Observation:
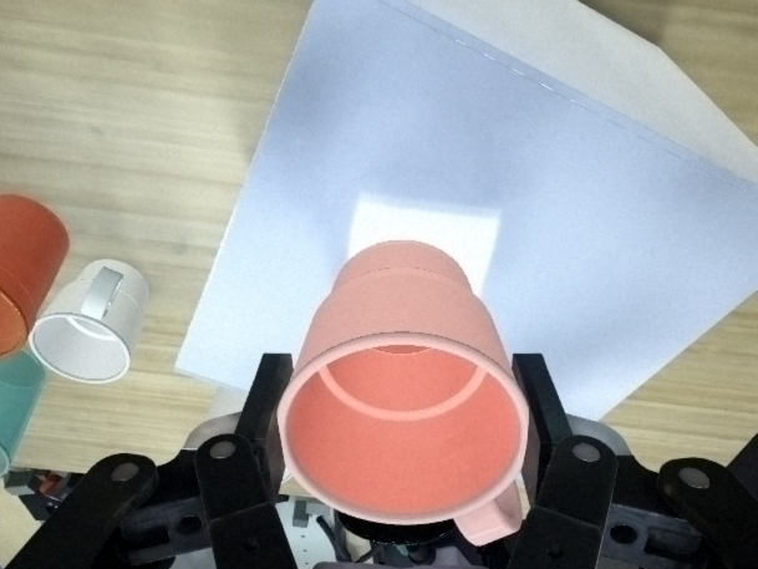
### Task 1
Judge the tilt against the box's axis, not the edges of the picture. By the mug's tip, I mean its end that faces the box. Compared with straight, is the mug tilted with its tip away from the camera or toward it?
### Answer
It's tilted with its tip away from the camera.
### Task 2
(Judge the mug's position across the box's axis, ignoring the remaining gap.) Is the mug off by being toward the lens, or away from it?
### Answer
Toward the lens, 10.3 mm.
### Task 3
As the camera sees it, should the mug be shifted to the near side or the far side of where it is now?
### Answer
the far side
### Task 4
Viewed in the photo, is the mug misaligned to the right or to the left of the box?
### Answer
Left
